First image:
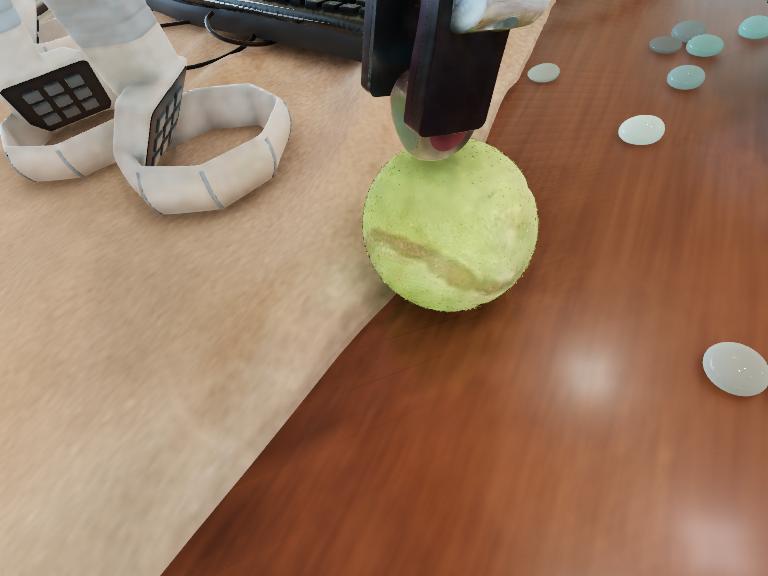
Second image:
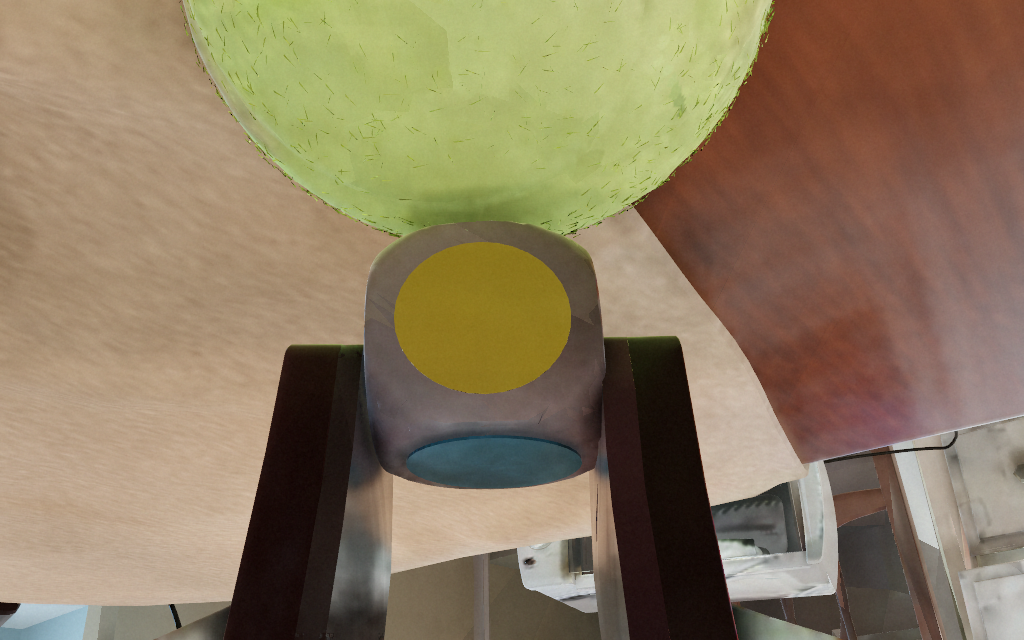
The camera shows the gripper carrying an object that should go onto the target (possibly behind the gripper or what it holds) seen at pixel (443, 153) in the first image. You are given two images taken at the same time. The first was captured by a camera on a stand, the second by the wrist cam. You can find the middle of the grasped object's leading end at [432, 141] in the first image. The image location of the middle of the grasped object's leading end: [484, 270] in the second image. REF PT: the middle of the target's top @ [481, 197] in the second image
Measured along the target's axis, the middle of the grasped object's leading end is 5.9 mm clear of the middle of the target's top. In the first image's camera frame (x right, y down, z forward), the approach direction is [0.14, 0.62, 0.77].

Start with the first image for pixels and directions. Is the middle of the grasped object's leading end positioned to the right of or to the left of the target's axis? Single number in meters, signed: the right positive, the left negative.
-0.0032

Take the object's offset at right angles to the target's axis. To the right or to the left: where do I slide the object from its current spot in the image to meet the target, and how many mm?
To the right, 3.2 mm

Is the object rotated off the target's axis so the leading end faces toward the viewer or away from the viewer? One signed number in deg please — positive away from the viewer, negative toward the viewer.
0

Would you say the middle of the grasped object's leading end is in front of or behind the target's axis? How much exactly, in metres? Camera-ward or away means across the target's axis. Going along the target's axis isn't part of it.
In front, 0.0019 m

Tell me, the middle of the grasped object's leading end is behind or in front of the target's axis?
In front
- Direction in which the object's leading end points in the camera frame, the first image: [0.15, 0.61, 0.78]
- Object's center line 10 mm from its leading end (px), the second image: [485, 365]
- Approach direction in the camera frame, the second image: [-0.03, -0.88, 0.47]
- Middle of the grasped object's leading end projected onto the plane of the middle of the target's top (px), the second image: [483, 219]
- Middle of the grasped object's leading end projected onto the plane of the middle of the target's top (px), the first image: [433, 158]
